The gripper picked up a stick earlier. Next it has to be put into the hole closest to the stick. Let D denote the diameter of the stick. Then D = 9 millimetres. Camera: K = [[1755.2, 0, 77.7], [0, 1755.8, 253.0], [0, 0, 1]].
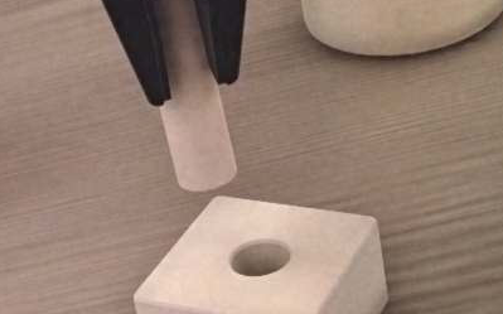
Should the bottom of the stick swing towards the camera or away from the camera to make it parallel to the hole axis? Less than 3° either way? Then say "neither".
away

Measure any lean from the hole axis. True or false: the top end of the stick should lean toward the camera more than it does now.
True
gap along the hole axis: 17 mm
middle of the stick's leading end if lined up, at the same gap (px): (242, 166)
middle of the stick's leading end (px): (207, 177)
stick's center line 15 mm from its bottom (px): (186, 88)

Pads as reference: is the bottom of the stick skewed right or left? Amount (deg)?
0°
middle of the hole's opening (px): (259, 255)
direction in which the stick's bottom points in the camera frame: [0.24, 0.85, 0.46]
